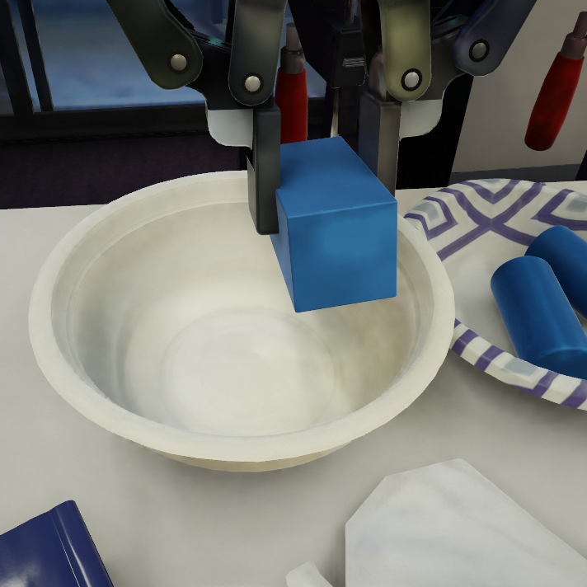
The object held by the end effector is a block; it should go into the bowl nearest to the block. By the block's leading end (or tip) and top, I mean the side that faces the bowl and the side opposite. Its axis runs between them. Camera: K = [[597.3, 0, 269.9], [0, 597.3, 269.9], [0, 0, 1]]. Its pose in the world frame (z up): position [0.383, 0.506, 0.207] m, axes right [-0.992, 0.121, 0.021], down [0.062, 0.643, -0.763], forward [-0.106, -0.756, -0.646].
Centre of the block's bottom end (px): [323, 257]
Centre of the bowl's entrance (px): [244, 277]
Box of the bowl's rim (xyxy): [54, 180, 431, 434]
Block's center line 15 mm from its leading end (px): [320, 215]
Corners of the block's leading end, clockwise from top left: [265, 225], [344, 214], [397, 297], [295, 314]
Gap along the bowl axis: 25.5 mm
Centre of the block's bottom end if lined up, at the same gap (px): [244, 221]
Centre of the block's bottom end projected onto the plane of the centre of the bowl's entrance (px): [317, 313]

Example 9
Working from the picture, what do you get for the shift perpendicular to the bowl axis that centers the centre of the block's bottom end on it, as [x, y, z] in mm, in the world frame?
[23.9, -21.9, 0.0]

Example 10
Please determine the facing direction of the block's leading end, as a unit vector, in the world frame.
[-0.09, 0.20, -0.98]

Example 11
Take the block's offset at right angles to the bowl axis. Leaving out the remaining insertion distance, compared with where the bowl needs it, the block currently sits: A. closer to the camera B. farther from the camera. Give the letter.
A

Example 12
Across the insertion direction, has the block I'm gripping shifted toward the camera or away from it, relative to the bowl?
It has shifted toward the camera.

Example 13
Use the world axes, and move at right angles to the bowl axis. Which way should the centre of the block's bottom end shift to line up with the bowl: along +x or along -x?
+x

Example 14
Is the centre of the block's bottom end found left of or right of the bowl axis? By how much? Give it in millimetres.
27.1 mm right

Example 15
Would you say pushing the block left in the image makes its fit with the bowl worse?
No

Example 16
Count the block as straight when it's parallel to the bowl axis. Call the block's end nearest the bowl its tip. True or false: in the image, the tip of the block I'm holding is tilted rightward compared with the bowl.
True

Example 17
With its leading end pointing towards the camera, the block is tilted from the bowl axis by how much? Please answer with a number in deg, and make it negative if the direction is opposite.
+10.3

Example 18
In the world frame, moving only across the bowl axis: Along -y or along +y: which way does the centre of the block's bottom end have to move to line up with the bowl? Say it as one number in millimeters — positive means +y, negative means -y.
-21.9
